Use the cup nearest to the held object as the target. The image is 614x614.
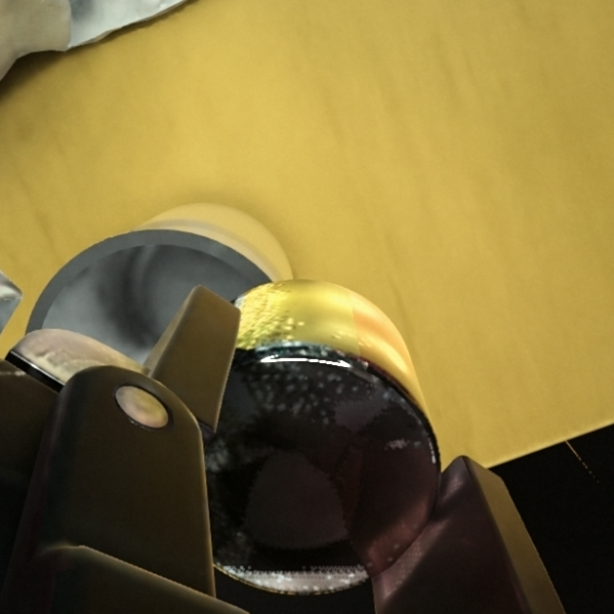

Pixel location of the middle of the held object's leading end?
(300, 384)

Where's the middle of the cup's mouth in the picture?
(163, 371)

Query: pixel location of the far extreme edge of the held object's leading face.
(272, 479)

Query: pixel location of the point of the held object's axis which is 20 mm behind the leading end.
(300, 440)

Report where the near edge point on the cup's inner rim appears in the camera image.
(192, 247)

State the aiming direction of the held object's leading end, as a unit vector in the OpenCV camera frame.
[0.07, -0.27, 0.96]

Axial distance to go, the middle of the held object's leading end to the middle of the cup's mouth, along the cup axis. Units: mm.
23.4 mm

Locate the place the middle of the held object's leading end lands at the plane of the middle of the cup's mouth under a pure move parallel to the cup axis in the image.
(298, 345)

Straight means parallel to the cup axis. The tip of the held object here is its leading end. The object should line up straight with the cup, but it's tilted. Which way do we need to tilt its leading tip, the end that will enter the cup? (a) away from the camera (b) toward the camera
a

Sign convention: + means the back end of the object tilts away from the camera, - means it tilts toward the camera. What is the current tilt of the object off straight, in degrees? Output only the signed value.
+5

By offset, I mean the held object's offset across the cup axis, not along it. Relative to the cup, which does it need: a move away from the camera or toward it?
away

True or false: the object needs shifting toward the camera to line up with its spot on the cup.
False
